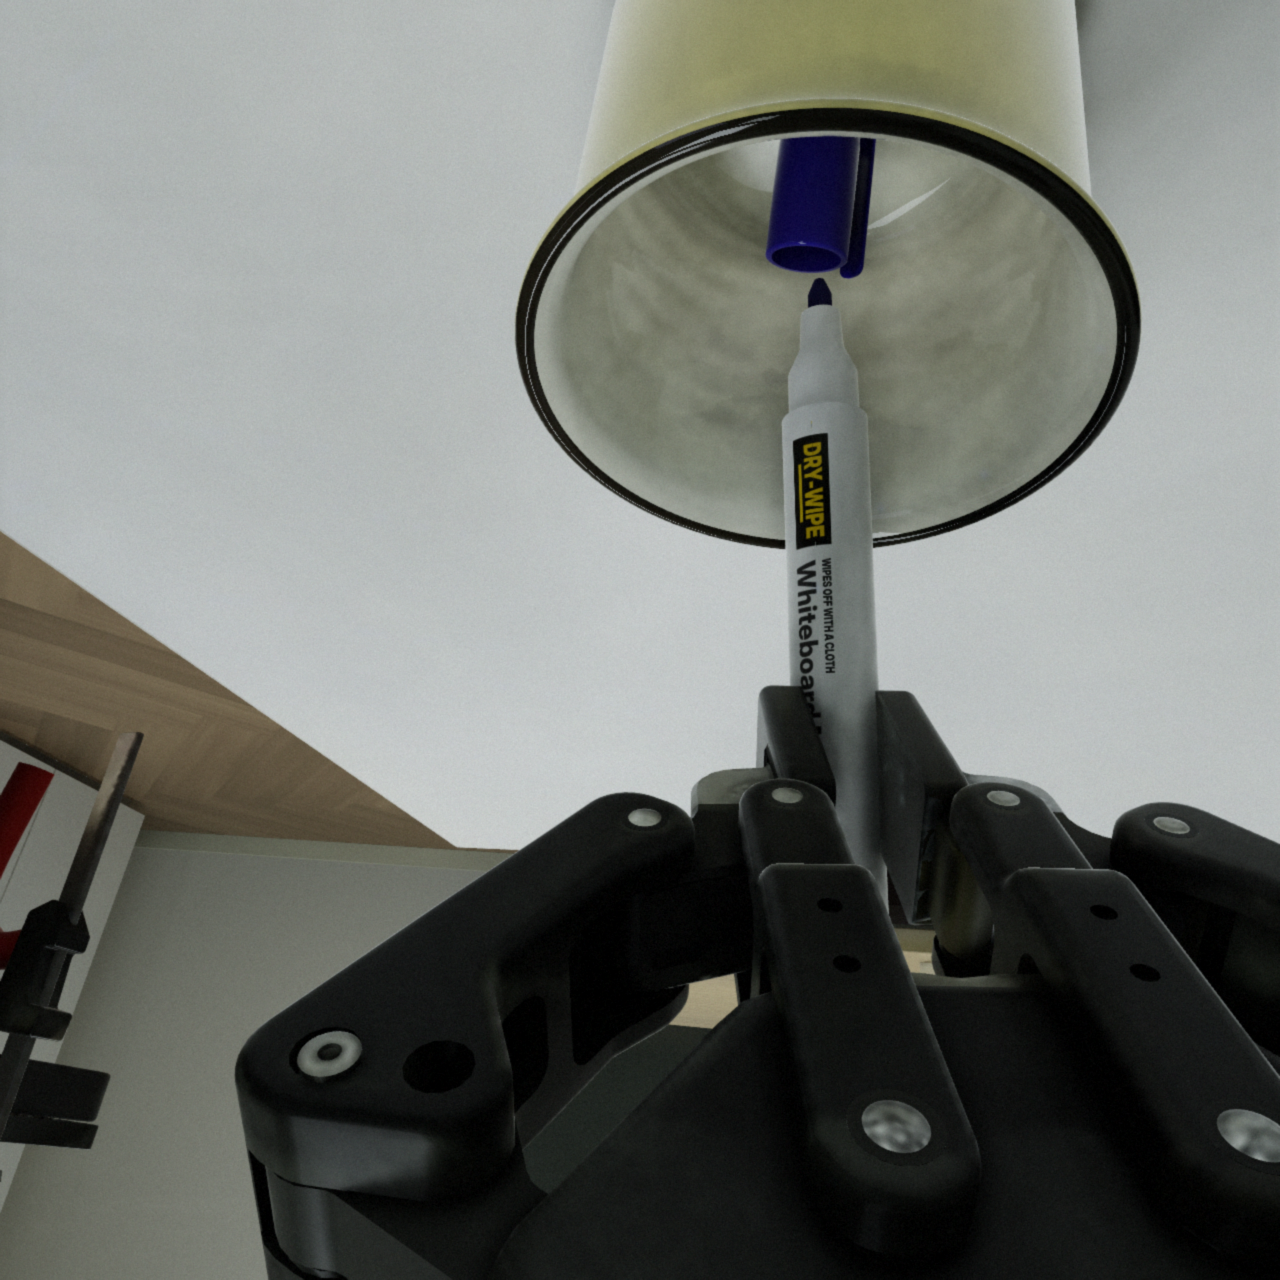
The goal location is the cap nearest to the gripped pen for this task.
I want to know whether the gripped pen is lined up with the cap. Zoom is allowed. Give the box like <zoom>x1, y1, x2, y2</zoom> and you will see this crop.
<zoom>710, 120, 990, 400</zoom>
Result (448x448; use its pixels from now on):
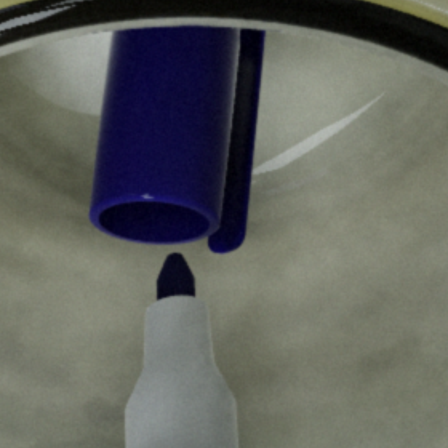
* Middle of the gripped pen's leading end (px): (174, 253)
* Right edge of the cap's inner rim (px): (209, 226)
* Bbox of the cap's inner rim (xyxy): [98, 201, 209, 241]
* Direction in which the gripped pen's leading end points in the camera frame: [0.01, -0.98, 0.22]
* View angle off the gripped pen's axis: 58°
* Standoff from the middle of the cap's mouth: 5 mm
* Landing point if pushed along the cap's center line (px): (179, 208)
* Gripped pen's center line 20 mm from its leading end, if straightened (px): (154, 425)

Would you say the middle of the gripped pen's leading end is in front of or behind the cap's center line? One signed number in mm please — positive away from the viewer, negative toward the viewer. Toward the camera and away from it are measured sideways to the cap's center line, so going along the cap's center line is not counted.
-5

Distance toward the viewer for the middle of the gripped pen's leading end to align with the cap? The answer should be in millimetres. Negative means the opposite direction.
-5

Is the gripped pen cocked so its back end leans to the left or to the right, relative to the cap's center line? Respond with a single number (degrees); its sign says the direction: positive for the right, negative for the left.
8

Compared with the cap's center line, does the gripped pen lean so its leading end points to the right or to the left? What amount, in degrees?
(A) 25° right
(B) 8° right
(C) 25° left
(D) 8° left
D

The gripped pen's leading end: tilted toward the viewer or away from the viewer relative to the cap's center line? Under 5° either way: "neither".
Away

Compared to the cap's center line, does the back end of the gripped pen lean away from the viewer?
No
